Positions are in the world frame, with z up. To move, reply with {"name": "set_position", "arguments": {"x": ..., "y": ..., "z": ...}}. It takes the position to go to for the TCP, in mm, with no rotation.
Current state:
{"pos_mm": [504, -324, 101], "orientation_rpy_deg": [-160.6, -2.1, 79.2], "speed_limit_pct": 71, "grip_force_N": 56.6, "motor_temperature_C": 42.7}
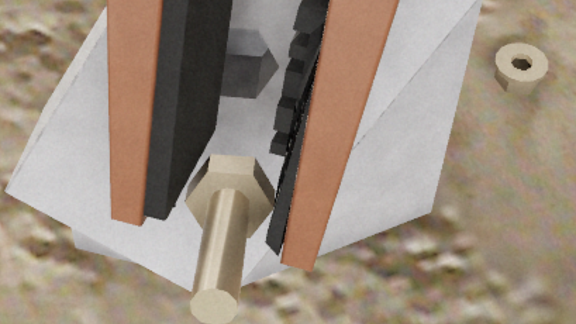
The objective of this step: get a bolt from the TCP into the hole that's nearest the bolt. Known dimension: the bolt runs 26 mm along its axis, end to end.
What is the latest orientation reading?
[-160.6, -2.1, 79.2]
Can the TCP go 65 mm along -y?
{"name": "set_position", "arguments": {"x": 504, "y": -389, "z": 101}}
